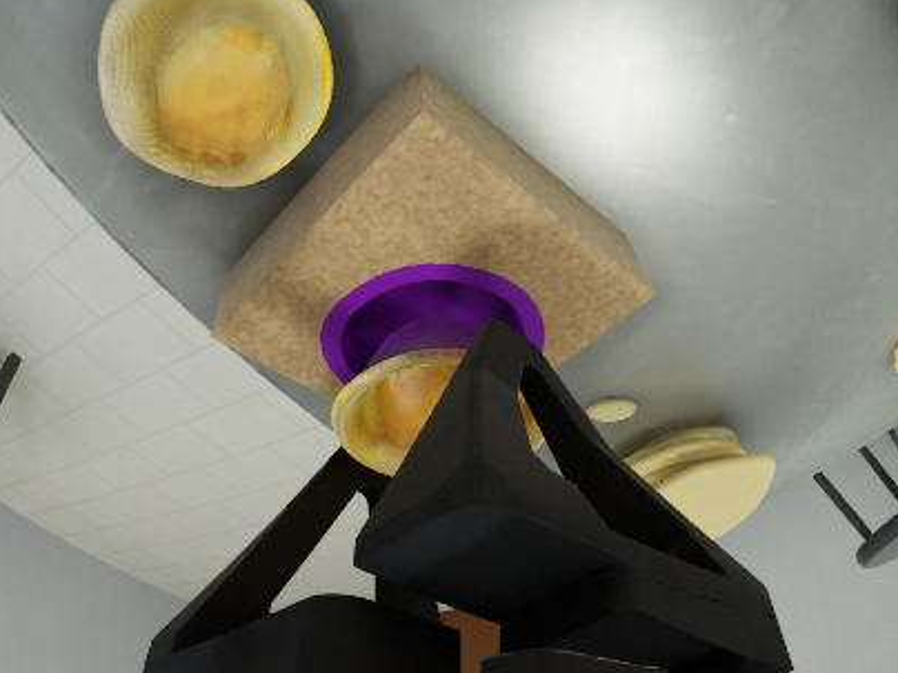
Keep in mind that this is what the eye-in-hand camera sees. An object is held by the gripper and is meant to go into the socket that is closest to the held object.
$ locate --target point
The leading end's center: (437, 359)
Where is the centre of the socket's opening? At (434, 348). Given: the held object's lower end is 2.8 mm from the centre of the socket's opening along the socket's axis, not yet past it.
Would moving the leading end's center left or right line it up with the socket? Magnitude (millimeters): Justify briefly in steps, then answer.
Leading end at (437, 359), socket at (434, 348)
Gap along the axis ≈ 2.8 mm
Pushed straight in, it lands at (436, 351)
Its miss has a component of 2.5 px right
Scale that way ≈ 3.78 px/mm
Offset = 2.5 / 3.78 = 0.7 mm
Answer: 0.7 mm left
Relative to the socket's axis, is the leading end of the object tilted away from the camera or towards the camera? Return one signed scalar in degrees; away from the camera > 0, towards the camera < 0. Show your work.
Leading end at (437, 359)
10 mm back along its center line: (440, 386)
If it were straight, that would be at (440, 388)
The difference has a component of 2.1 px towards the camera
At about 2.37 px/mm, that's 2.1 / 2.37 = 0.9 mm
Its tail end leans asin(0.9 / 10) = 5° that way, so its leading end points away from the camera
Answer: 5
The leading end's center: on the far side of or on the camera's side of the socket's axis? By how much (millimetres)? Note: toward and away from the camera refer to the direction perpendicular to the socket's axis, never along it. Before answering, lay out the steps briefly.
Leading end at (437, 359), socket at (434, 348)
Gap along the axis ≈ 2.8 mm
Pushed straight in, it lands at (436, 351)
Its miss has a component of 3.0 px away from the camera
Scale that way ≈ 2.44 px/mm
Offset = 3.0 / 2.44 = 1.2 mm
Answer: 1.2 mm to the far side
